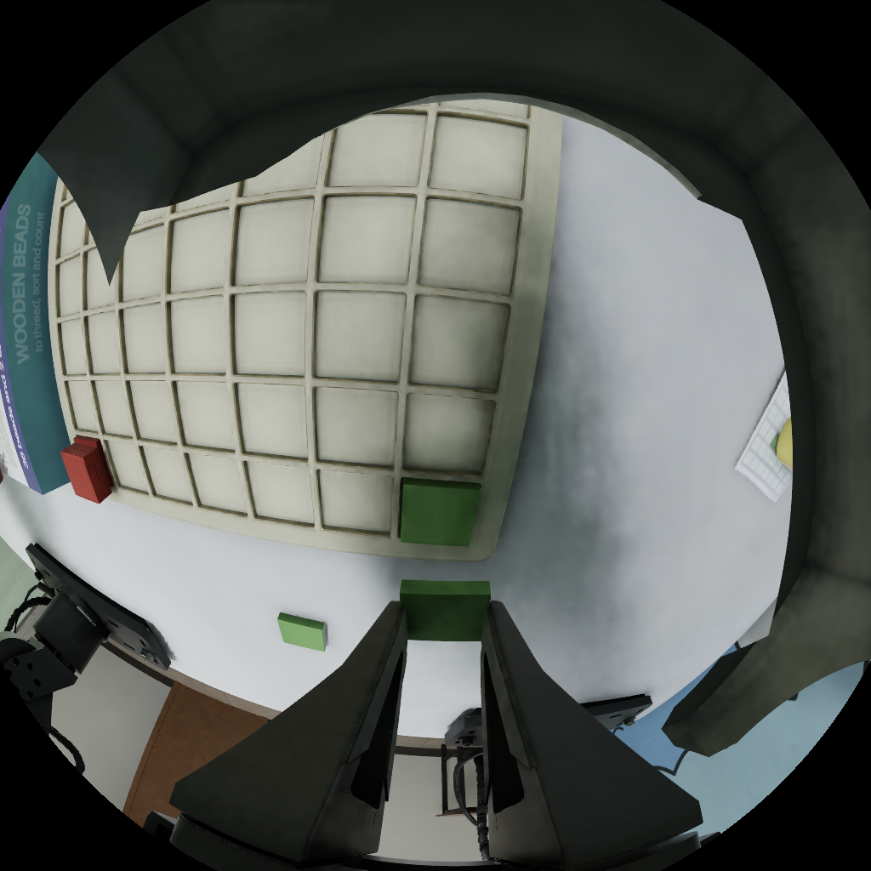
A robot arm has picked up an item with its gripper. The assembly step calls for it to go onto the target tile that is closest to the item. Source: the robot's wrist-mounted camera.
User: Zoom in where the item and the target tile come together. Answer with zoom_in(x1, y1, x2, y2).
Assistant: zoom_in(280, 430, 550, 700)
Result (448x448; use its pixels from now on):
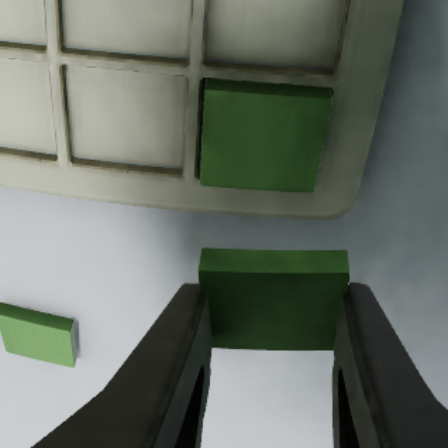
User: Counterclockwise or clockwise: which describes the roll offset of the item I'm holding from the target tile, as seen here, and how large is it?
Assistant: Counterclockwise, 6°.
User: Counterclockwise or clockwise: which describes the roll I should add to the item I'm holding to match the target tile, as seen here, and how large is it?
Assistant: Clockwise, 6°.
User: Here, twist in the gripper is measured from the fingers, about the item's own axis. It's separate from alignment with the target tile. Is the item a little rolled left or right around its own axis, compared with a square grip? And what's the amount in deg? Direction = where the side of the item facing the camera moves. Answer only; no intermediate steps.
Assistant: 1° left
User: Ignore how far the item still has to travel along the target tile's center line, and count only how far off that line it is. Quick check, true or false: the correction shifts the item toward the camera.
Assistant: True
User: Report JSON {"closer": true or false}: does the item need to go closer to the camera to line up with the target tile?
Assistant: {"closer": true}
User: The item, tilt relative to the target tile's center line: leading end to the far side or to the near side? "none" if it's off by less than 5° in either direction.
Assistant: none
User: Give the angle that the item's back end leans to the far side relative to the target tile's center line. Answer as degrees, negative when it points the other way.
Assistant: 0
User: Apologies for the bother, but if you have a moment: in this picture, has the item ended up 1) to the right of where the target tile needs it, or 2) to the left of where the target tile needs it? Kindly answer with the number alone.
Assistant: 1
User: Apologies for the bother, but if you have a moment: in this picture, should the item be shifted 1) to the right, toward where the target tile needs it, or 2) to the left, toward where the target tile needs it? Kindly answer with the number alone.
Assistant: 2
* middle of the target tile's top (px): [262, 145]
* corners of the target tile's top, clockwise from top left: [204, 88], [333, 98], [314, 194], [198, 186]
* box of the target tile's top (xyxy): [198, 88, 333, 194]
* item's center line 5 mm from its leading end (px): [273, 314]
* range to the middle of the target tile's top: 11.6 cm
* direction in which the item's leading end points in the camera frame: [0.05, -0.40, 0.91]
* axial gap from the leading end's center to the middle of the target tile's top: 27 mm
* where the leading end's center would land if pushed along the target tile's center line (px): [270, 197]
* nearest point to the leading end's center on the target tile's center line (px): [265, 241]
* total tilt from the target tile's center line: 3°
